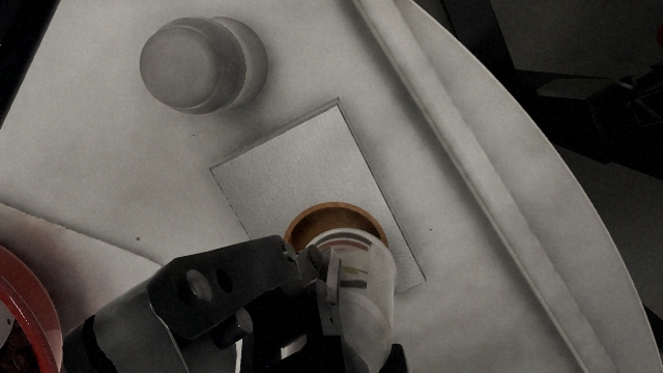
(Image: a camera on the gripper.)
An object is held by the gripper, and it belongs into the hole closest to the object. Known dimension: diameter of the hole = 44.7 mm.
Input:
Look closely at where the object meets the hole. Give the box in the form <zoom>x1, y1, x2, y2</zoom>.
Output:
<zoom>240, 153, 460, 373</zoom>
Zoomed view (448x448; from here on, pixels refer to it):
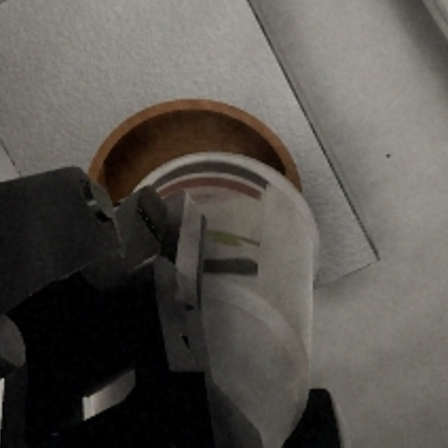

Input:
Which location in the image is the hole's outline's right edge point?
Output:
(292,206)

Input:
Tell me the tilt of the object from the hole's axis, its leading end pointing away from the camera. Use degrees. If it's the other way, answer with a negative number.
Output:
-3

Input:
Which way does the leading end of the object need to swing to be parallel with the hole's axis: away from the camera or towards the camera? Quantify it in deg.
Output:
away, 3°

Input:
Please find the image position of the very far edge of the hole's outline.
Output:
(191,294)

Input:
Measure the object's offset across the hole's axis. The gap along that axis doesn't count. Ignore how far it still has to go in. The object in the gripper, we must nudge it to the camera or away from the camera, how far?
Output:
To the camera, 5.3 mm.

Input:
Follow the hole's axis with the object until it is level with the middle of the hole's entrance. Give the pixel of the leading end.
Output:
(218,226)

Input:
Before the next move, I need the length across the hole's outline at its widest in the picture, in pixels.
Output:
198 px

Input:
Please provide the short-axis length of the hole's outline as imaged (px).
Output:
184 px

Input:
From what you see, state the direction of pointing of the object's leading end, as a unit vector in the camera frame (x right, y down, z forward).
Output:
[0.11, -0.29, 0.95]

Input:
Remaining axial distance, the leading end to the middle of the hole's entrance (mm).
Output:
9.2 mm

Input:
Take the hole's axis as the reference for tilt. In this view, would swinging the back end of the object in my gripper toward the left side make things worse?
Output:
Yes

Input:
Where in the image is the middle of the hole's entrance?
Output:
(193,203)

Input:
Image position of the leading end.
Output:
(218,243)
